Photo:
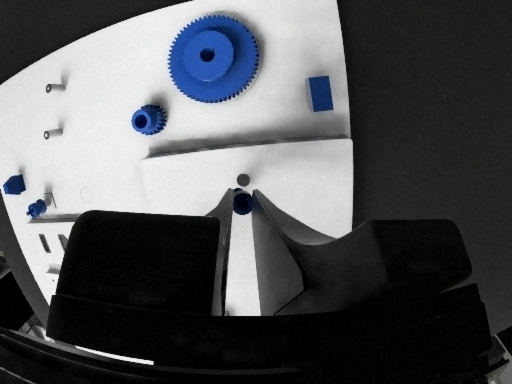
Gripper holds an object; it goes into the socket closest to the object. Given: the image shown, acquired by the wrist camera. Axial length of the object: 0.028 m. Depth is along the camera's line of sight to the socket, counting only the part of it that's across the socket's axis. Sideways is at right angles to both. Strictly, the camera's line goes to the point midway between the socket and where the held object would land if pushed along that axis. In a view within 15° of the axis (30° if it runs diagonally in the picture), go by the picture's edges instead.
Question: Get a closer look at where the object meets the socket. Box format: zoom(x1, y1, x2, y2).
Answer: zoom(190, 160, 290, 260)
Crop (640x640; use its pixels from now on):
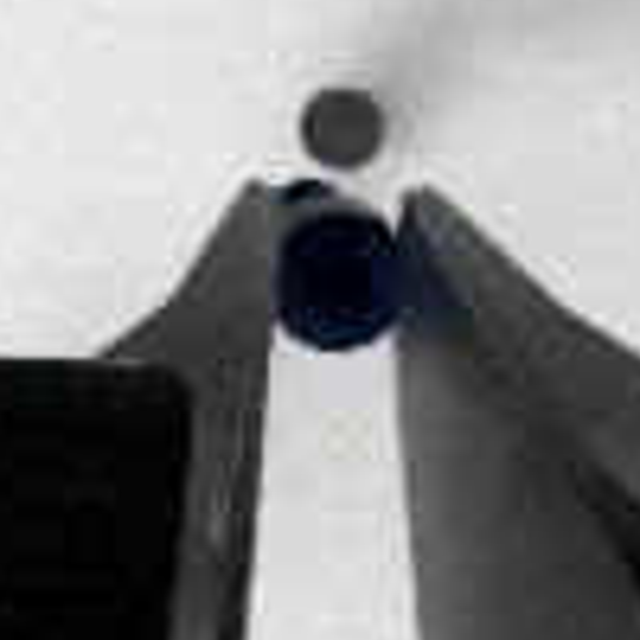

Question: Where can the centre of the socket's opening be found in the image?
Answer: (342,128)

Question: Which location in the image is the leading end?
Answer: (306,216)

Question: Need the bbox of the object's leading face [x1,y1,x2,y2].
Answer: [266, 177, 346, 255]

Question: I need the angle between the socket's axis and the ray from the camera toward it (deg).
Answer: 17 deg

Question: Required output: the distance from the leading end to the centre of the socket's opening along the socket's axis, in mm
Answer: 7 mm

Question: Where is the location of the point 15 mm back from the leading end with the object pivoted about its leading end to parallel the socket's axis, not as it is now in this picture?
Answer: (286,268)

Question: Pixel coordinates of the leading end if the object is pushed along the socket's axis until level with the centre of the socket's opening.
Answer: (315,193)

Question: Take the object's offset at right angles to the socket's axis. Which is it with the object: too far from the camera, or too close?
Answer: Too far from the camera, 8 mm.

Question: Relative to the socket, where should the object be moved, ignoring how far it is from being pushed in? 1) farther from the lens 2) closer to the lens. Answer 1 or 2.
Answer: 2

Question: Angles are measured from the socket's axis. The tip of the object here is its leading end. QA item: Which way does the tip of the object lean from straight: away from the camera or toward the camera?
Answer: The tip leans 11° away from the camera.

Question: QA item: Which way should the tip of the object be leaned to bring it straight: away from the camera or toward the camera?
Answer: The tip should be leaned 11° toward the camera.

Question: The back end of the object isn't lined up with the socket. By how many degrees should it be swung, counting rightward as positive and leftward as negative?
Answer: -10°

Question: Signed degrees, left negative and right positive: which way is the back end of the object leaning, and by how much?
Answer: +10°
